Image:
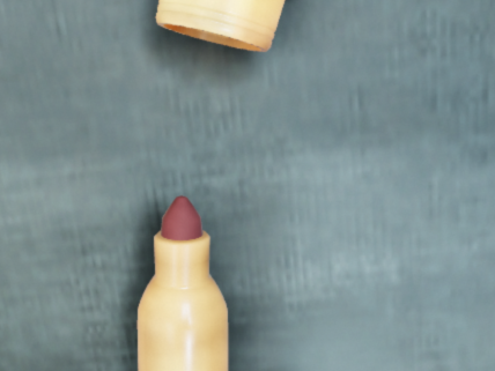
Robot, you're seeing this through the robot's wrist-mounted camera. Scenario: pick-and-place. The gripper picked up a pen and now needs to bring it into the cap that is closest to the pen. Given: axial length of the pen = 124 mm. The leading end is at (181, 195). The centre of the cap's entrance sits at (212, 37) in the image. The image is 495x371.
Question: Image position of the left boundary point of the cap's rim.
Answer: (162, 25)
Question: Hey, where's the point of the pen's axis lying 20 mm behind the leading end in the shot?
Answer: (182, 352)
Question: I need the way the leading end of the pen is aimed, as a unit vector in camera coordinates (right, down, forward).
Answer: [-0.02, -0.94, -0.35]
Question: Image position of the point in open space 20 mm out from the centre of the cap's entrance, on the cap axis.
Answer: (169, 209)
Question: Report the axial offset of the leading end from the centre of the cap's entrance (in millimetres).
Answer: 17 mm
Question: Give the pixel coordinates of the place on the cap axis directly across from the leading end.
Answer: (175, 186)
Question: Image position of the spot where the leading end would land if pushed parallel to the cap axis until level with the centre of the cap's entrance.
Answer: (221, 36)
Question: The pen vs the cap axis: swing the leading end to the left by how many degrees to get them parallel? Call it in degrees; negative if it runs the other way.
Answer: -14
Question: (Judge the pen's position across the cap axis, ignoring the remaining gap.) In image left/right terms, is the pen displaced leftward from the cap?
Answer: No
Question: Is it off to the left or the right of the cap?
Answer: right
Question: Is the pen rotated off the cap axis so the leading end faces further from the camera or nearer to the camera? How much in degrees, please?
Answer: Nearer, 4 degrees
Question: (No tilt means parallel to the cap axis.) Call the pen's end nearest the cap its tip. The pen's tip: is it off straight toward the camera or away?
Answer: Toward, by 4°.
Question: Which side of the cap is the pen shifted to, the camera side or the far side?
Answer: The camera side, 5 mm.
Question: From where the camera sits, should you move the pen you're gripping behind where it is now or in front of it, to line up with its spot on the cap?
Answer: Behind
